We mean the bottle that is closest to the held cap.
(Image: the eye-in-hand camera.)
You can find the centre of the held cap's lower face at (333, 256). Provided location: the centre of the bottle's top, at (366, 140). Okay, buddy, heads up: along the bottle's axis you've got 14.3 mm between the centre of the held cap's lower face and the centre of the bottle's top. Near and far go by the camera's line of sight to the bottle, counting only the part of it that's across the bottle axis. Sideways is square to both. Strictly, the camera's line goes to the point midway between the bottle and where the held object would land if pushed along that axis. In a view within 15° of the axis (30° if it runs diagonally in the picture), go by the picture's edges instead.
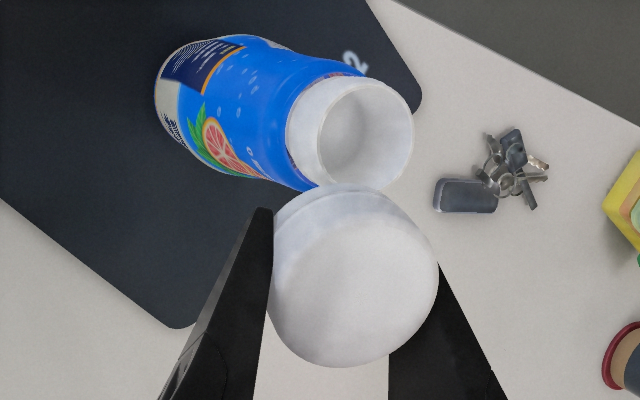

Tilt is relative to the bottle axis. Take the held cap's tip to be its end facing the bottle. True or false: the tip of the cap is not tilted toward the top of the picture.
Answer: False
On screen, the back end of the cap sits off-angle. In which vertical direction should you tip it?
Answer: Up
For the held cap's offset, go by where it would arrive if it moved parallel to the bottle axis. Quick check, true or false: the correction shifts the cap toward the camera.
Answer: False
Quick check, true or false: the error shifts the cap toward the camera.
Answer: True
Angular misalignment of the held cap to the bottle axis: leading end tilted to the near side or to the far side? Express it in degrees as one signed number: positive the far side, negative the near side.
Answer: 4
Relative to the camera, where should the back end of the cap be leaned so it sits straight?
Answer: Away from the camera
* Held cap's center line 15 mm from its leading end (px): (353, 286)
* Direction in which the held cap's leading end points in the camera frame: [-0.27, -0.36, 0.89]
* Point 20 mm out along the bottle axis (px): (406, 151)
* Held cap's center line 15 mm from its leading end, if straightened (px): (362, 278)
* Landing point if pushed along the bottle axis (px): (311, 238)
